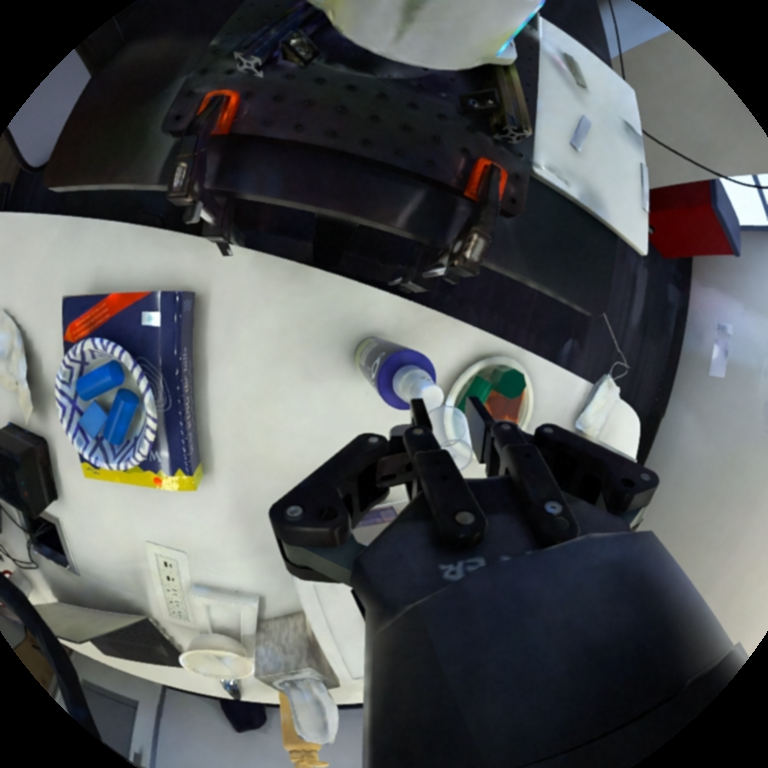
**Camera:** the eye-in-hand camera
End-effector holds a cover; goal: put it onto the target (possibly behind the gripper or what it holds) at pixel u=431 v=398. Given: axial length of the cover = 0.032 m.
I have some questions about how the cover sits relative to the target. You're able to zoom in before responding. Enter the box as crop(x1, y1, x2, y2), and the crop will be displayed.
crop(390, 350, 520, 480)
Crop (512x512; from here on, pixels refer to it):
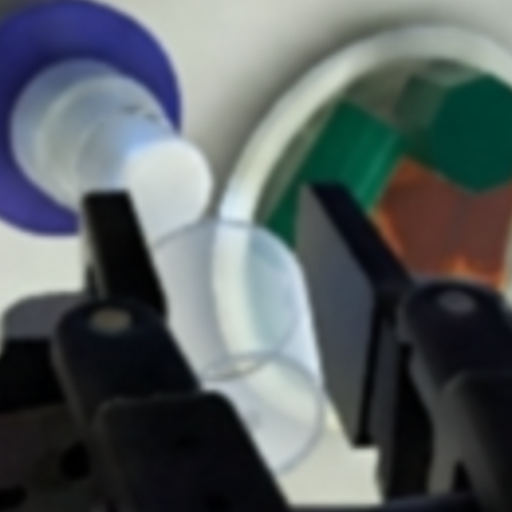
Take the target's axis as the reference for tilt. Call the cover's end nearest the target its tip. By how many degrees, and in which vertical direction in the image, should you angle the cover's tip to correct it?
5° down
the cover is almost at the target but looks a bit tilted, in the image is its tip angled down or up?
its tip is angled up.
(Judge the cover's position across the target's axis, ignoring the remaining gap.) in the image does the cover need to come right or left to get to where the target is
right
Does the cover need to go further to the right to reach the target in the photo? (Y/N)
Y
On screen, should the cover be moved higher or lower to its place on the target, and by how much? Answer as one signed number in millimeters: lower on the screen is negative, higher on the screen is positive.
+5.4 mm
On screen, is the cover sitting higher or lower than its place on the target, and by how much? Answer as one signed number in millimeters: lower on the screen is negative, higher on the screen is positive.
-5.4 mm
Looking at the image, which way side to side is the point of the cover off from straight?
Right
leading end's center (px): [213, 302]
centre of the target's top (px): [164, 191]
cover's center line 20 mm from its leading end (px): [236, 373]
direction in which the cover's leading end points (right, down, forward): [0.03, -0.33, 0.94]
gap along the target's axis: 3.62 cm
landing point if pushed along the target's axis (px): [126, 224]
